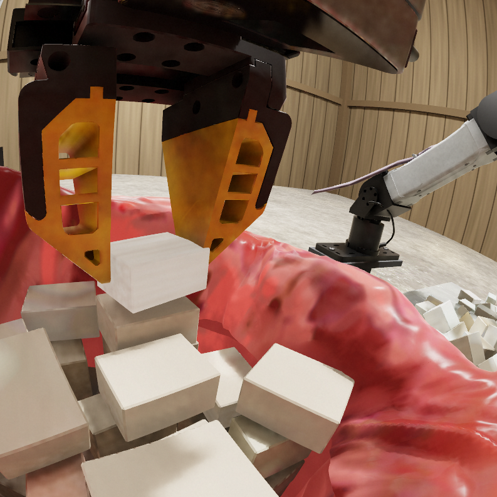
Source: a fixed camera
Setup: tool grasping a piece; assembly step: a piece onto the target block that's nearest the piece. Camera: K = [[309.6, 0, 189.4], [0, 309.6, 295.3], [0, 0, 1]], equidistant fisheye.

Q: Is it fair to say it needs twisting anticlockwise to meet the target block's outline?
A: No

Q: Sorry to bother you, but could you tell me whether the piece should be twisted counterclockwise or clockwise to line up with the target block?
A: Clockwise

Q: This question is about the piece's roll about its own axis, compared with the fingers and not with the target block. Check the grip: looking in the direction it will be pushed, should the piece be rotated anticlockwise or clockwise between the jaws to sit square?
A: It should be rotated clockwise between the jaws.

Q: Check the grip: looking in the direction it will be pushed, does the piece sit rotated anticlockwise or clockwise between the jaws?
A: It sits rotated anticlockwise between the jaws.
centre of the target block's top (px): (146, 301)
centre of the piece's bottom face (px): (151, 287)
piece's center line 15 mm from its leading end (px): (152, 252)
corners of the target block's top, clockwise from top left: (95, 294), (170, 281), (201, 308), (114, 328)
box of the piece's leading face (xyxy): [96, 268, 207, 314]
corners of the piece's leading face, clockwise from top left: (96, 286), (165, 268), (207, 289), (132, 314)
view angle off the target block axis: 61 deg
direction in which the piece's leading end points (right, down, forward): [-0.07, 0.89, 0.45]
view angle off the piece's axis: 64 deg
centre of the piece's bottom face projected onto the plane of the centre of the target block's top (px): (151, 300)
